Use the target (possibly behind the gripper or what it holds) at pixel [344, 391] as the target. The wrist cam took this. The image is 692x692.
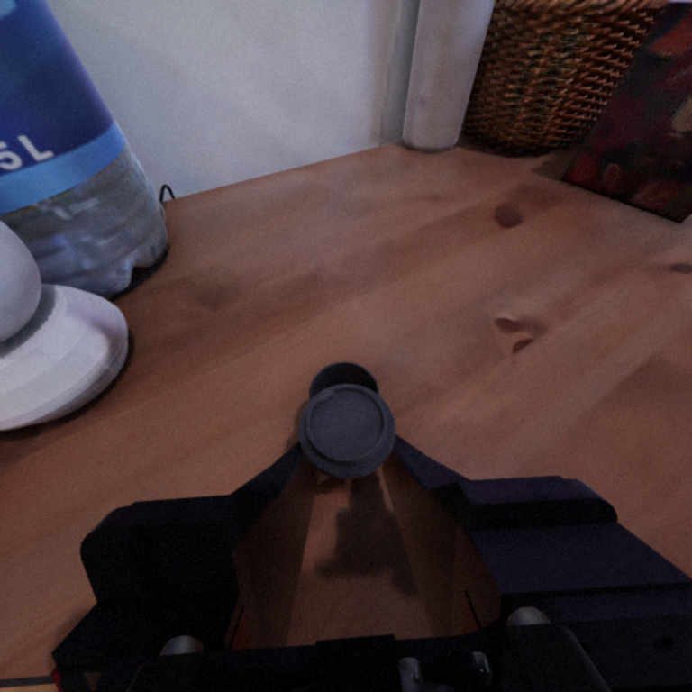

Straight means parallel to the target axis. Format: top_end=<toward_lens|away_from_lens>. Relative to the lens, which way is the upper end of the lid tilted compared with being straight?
top_end=away_from_lens

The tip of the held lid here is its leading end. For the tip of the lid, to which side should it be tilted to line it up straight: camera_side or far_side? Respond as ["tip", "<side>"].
["tip", "far_side"]

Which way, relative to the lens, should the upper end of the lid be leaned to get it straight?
Toward the lens

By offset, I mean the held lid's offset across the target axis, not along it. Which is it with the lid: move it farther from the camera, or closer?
Move it farther from the camera, 17.5 mm.

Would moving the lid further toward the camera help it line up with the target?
No
